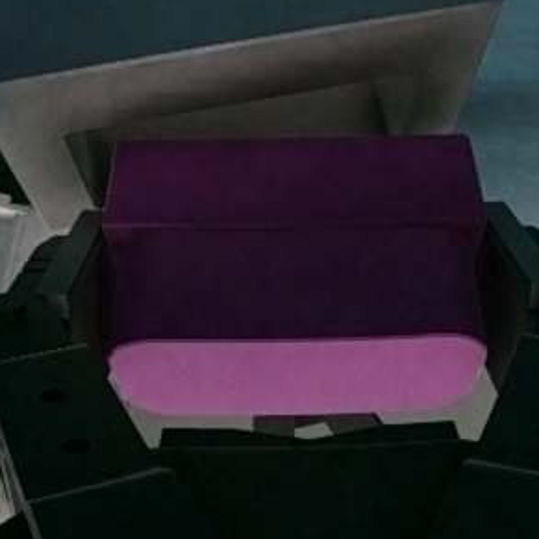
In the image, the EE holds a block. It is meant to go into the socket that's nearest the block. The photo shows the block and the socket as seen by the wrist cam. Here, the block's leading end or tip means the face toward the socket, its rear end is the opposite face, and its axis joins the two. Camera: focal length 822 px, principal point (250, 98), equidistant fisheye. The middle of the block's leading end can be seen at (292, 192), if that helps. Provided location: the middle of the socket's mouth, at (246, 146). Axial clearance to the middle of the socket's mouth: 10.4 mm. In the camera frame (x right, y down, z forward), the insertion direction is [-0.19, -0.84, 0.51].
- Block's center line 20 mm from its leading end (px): (295, 283)
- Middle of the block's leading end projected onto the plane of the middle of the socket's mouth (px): (281, 144)
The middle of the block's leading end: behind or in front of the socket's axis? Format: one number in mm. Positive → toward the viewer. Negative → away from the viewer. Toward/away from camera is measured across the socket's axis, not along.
-2
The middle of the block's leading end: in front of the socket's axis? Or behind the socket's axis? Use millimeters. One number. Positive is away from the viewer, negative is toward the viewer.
2
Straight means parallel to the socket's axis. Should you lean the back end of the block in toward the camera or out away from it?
away
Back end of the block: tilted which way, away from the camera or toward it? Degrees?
Toward the camera, 15°
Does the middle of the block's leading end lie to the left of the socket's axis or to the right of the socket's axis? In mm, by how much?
7 mm right
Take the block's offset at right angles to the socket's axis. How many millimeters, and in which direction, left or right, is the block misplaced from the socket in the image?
7 mm, right
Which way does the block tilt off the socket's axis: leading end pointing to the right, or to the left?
Right
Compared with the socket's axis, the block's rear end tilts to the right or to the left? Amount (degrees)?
9° left
